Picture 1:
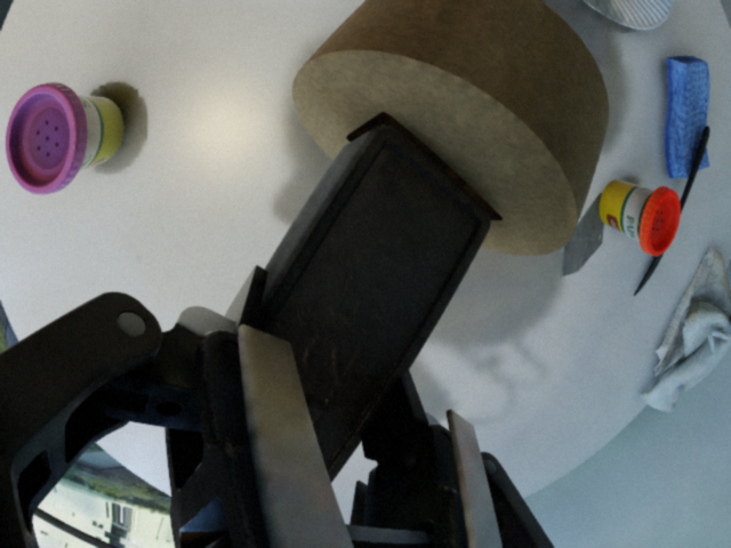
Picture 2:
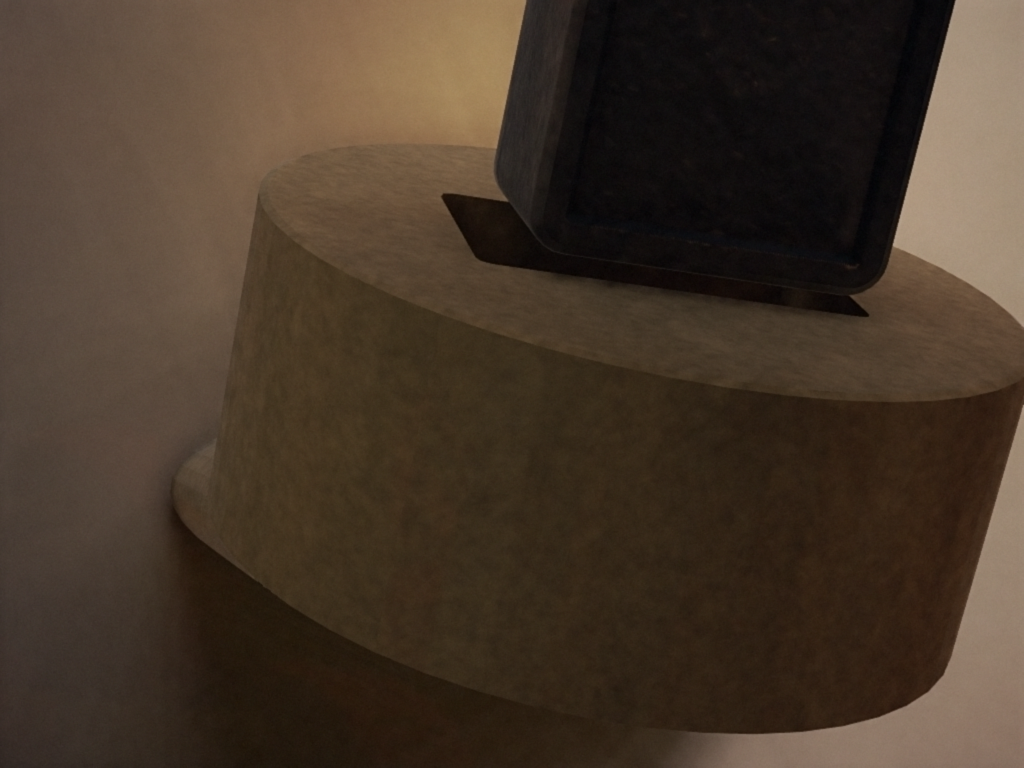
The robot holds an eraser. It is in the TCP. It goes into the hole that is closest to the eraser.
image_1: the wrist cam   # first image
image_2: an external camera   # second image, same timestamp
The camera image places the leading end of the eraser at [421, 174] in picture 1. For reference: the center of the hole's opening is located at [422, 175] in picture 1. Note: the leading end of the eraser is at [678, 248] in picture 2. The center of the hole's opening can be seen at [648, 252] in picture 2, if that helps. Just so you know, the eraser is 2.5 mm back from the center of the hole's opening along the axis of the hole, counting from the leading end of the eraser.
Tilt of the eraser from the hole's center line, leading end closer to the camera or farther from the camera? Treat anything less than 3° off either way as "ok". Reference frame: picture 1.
ok
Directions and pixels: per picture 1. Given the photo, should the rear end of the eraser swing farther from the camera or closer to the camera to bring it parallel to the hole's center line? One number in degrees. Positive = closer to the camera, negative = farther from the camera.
+1
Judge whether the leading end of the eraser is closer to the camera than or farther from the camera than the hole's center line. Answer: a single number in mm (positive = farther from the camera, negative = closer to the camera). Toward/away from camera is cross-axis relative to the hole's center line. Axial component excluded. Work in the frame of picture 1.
-5.5
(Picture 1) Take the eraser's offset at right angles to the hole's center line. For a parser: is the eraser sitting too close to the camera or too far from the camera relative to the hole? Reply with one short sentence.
It is too close to the camera.
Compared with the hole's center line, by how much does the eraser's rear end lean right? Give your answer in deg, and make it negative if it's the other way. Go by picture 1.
-1
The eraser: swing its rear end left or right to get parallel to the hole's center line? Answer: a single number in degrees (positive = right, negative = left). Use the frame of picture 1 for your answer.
+1
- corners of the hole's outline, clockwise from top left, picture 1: [344, 137], [384, 110], [504, 220], [446, 218]
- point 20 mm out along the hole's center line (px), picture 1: [394, 221]
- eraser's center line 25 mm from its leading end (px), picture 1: [383, 237]
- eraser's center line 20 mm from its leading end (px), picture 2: [710, 107]
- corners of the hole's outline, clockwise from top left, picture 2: [437, 191], [796, 245], [873, 318], [478, 262]
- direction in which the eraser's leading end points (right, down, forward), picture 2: [-0.20, 0.94, 0.29]
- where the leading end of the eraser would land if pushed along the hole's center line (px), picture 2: [674, 265]
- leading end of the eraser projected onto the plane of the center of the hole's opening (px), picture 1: [425, 169]
